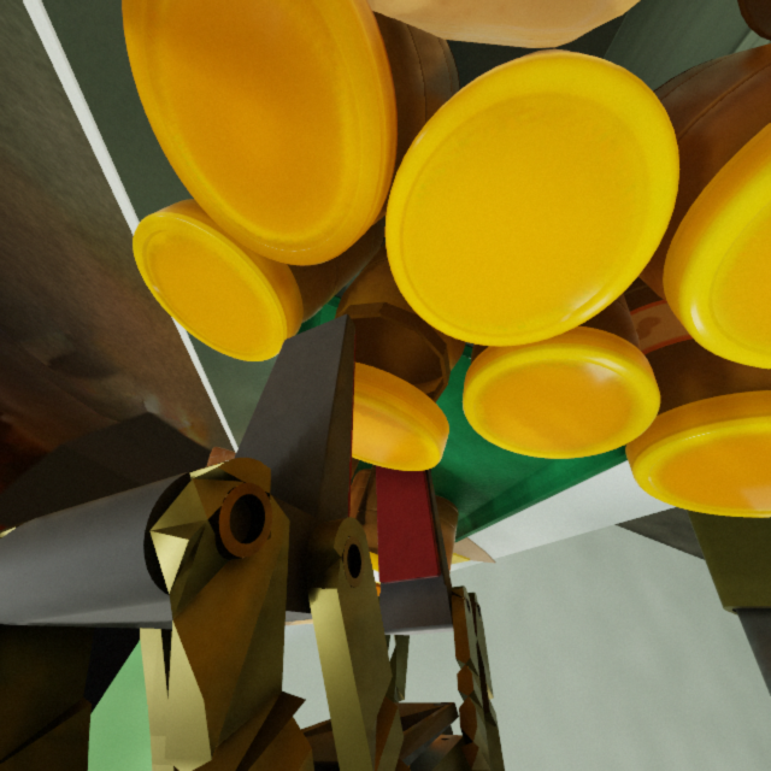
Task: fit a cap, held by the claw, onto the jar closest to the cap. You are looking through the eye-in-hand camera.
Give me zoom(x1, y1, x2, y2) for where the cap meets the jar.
zoom(250, 230, 500, 480)
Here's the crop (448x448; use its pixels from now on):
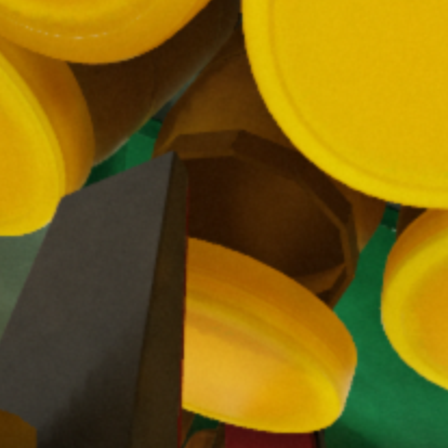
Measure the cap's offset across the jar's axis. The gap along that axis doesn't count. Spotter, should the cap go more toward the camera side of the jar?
Yes
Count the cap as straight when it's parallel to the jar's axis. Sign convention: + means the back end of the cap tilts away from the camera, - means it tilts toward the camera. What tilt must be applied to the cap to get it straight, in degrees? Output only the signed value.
-9
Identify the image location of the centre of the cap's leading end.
[215, 327]
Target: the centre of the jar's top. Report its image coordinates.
[233, 252]
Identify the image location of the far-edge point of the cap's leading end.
[194, 370]
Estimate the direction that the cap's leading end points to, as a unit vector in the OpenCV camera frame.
[0.32, -0.79, 0.51]
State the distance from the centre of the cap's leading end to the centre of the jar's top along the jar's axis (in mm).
16
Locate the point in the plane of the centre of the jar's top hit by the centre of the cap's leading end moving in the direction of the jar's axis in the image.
[237, 273]
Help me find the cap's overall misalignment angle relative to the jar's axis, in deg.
9
